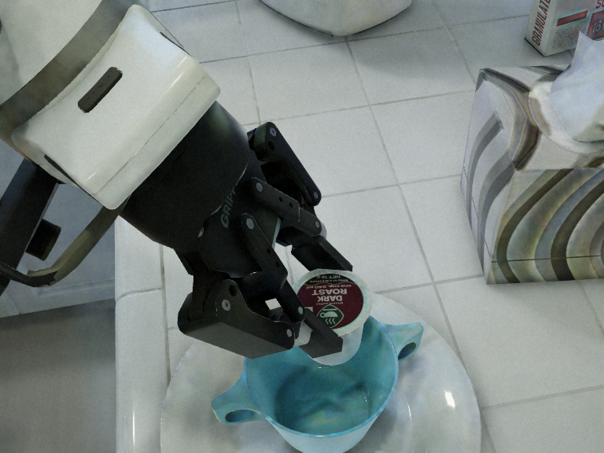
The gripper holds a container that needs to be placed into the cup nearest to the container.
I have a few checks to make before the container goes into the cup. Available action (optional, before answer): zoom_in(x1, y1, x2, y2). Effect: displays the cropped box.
zoom_in(170, 123, 500, 453)
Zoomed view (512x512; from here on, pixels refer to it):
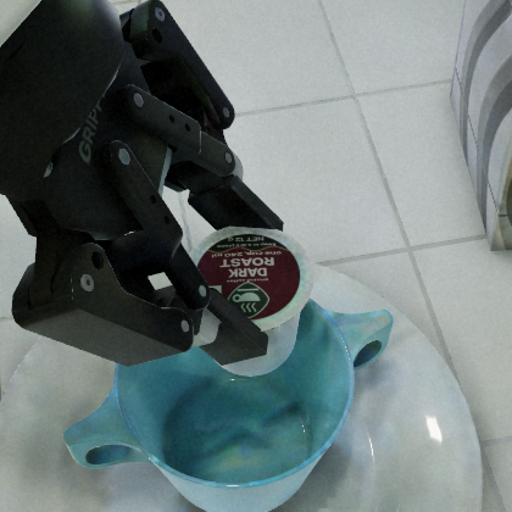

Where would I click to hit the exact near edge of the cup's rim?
(237, 483)

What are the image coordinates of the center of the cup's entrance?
(233, 373)

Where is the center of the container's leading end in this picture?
(250, 340)

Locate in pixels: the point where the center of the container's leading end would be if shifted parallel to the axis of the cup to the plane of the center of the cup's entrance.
(250, 341)

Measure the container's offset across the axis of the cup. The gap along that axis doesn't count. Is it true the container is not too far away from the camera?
No

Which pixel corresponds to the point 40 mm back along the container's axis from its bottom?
(247, 284)

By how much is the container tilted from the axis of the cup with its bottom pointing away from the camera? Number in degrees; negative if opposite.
-0.8

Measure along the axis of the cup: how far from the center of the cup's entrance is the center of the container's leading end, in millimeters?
0.8 mm

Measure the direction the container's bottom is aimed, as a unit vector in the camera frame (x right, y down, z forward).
[0.06, 0.66, 0.75]

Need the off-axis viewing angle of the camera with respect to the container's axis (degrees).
32.3 degrees

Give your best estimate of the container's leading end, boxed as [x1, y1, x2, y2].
[207, 304, 293, 377]
